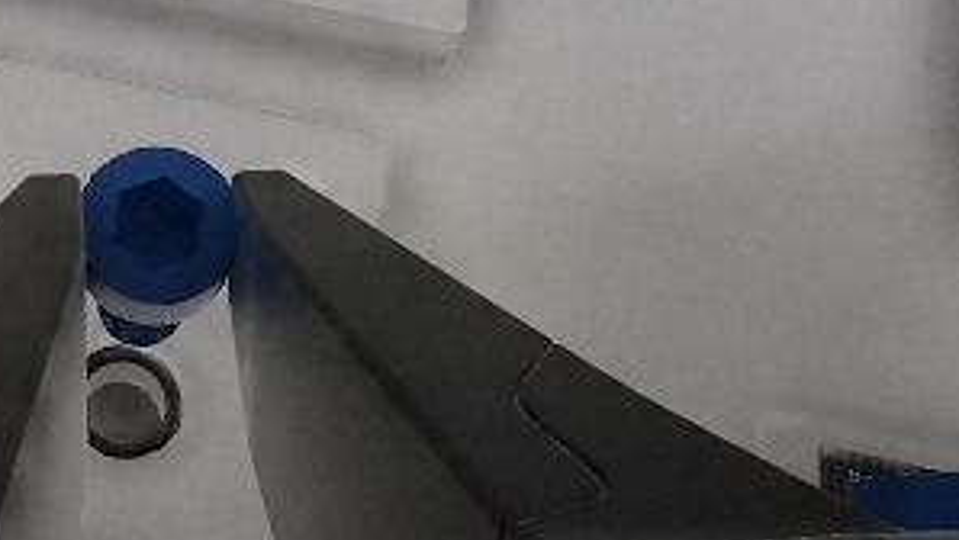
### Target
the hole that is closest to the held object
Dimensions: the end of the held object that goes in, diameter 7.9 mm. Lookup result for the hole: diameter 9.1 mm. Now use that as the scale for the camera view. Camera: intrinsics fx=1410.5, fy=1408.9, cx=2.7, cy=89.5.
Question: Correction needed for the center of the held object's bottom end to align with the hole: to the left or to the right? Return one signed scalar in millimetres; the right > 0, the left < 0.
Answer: 0
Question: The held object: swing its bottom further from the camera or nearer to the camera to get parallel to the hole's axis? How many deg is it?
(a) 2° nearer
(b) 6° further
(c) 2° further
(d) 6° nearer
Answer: d
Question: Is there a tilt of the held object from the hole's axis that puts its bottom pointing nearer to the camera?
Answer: no
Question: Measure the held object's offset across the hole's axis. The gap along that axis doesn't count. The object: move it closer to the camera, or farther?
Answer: Closer
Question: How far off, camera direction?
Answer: 2 mm too far from the camera.
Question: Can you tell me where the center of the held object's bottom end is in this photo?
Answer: [140, 305]
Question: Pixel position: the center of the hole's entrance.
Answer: [123, 401]
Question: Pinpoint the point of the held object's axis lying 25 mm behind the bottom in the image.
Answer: [156, 232]
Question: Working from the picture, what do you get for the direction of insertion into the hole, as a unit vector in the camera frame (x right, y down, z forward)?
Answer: [0.04, 0.46, 0.89]
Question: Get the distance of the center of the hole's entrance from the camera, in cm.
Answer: 15.9 cm
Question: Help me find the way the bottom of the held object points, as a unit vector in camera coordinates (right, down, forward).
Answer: [0.04, 0.37, 0.93]
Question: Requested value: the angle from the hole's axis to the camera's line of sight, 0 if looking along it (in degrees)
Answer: 15°
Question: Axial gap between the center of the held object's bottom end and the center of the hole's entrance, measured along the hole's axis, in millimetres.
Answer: Unclear from nearly end-on: about 15 to 32 mm. A side view would help.
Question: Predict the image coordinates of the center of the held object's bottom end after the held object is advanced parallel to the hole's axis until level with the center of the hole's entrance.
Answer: [127, 387]
